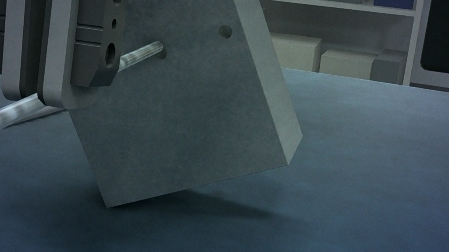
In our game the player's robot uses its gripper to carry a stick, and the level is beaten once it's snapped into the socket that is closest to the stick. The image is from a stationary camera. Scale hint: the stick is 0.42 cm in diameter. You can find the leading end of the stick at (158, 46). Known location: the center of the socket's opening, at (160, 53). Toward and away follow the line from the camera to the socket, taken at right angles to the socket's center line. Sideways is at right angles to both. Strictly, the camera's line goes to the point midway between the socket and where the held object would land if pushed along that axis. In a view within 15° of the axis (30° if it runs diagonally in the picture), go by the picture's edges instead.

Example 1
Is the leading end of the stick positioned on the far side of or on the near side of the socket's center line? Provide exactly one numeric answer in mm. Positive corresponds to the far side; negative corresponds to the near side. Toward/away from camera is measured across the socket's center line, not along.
-1.9
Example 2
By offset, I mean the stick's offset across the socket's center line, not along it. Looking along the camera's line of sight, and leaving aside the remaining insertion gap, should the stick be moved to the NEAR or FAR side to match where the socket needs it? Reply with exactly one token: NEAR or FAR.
FAR
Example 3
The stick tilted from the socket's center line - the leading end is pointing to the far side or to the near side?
Far side
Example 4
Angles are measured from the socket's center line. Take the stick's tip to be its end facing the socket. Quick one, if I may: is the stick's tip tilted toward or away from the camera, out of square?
Away
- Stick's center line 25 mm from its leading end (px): (135, 56)
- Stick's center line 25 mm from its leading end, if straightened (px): (133, 57)
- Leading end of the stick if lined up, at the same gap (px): (157, 54)
